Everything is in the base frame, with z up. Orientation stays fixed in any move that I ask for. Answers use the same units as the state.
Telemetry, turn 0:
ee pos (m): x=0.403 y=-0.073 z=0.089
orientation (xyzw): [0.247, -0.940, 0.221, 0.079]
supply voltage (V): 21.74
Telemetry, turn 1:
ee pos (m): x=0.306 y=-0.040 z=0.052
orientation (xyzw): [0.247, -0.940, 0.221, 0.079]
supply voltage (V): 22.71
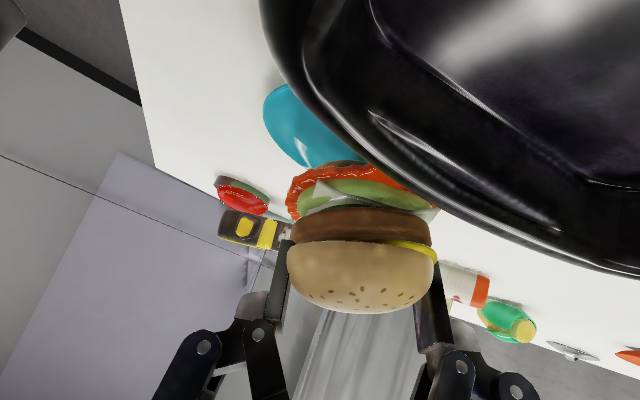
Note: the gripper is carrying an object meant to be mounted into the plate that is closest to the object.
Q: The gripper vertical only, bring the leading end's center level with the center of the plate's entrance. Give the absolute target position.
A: x=0.306 y=-0.040 z=0.044

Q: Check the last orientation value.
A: [0.247, -0.940, 0.221, 0.079]

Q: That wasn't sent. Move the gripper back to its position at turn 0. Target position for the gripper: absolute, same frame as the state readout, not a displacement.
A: x=0.403 y=-0.073 z=0.089

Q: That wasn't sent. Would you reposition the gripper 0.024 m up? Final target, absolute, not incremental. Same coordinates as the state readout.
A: x=0.306 y=-0.040 z=0.076
